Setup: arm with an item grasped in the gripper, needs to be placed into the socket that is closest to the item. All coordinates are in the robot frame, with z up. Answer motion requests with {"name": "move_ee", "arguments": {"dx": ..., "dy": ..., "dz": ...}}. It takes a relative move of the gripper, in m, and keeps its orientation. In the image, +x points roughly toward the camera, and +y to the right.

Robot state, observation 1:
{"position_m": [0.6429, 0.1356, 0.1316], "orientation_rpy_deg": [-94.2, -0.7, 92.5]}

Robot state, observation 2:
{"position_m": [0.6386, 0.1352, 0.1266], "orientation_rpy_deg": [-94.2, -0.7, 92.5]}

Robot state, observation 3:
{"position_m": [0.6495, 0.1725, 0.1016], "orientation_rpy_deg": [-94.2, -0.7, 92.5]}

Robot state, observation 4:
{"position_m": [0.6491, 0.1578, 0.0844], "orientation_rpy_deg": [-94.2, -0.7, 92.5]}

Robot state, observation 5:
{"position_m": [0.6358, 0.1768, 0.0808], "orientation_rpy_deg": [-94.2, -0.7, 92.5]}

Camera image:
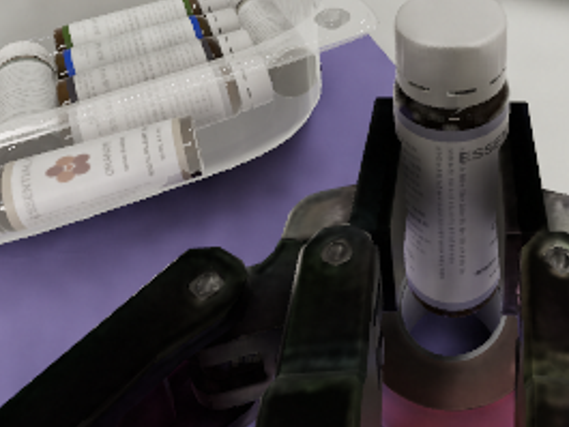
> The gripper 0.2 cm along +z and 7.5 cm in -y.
{"name": "move_ee", "arguments": {"dx": 0.0000, "dy": -0.0750, "dz": 0.0020}}
